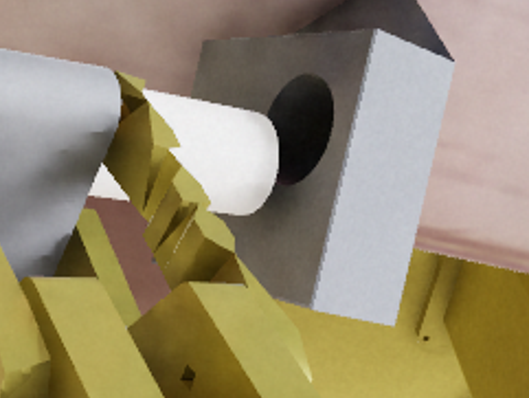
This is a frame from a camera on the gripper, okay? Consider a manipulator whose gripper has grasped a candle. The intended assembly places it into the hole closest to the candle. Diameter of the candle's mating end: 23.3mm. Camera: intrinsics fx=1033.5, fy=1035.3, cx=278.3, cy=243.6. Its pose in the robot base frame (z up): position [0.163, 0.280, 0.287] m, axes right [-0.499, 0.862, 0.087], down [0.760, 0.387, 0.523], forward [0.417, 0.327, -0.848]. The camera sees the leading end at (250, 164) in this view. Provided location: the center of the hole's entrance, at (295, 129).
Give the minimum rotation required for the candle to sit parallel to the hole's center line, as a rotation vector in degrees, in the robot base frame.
[3, -2, -5]
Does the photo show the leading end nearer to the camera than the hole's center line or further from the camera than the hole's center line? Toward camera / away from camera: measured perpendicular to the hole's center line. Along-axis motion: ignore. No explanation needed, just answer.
further
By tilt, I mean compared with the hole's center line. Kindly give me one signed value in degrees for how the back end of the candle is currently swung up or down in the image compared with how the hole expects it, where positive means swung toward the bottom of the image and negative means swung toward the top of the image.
+6°
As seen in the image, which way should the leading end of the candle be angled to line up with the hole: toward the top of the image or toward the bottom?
bottom
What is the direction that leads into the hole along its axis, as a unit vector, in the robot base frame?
[0.00, 0.94, -0.33]
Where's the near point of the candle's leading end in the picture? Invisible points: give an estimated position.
(279, 174)
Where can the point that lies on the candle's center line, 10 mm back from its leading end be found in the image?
(213, 158)
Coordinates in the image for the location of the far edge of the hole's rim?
(264, 120)
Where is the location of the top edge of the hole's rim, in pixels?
(313, 73)
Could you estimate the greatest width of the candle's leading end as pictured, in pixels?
103 px
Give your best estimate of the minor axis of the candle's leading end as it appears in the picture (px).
57 px
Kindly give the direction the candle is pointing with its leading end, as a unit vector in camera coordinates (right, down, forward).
[0.80, 0.09, 0.59]
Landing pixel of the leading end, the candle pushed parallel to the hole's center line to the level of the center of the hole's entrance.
(273, 171)
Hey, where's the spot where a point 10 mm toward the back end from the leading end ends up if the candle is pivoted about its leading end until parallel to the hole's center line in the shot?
(214, 153)
